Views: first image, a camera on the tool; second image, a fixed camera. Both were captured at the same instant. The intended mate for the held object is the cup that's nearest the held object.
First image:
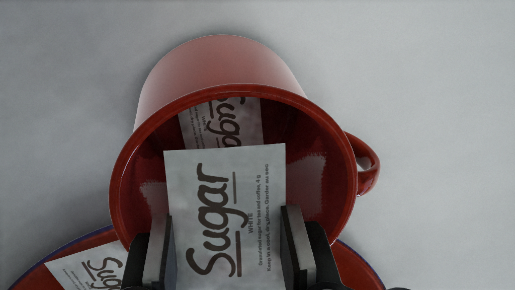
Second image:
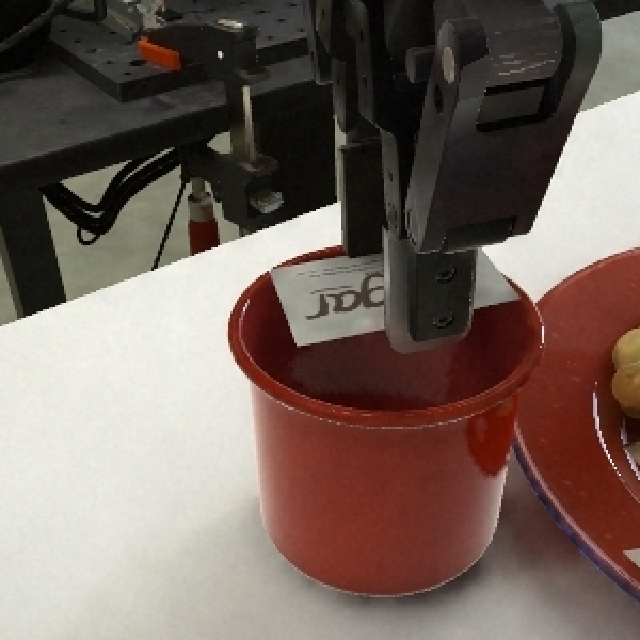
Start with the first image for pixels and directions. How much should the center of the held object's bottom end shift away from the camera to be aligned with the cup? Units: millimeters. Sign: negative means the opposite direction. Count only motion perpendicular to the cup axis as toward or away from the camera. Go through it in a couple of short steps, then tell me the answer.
The first image: leading end at (230, 219), cup at (238, 203)
The second image: leading end at (381, 289), cup at (385, 317)
Let g be the gap along the axis, d the offset away from the first image's camera, and s the offset to the right in the first image
s ≈ -3.6 mm
In the first image it looks 4.8 mm out along the axis: 0.59 g + 0.8 d + 0.01 s = 4.8
In the second image it looks -1.5 mm across the axis (right is positive): 0.9 d - 0.43 s = -1.5
Solving: g = 12.8 mm, d = -3.4 mm
=> 3.4
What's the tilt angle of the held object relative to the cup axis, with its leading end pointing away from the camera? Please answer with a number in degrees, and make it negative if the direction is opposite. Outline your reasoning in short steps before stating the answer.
Leading end at (230, 219)
10 mm back along its center line: (234, 237)
If it were straight, that would be at (234, 238)
The difference has a component of 1.6 px toward the camera
At about 2.43 px/mm, that's 1.6 / 2.43 = 0.7 mm
Its rear end leans asin(0.7 / 10) = 4° that way, so its leading end points away from the camera
=> 4
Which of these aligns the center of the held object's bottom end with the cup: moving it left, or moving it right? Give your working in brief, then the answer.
Leading end at (230, 219), cup at (238, 203)
Gap along the axis ≈ 12.6 mm
Pushed straight in, it lands at (227, 198)
Its miss has a component of 9.9 px left
Scale that way ≈ 2.77 px/mm
Offset = 9.9 / 2.77 = 3.6 mm
=> Right
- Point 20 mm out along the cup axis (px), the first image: (245, 239)
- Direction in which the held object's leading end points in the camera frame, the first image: [-0.16, -0.42, 0.89]
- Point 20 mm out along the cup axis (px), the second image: (387, 257)
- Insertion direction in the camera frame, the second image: [0.02, 0.79, 0.61]
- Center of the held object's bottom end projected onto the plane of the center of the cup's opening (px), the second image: (380, 326)
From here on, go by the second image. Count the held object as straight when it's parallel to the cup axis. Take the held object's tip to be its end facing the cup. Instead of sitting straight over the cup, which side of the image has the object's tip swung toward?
Right
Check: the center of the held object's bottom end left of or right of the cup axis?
Left
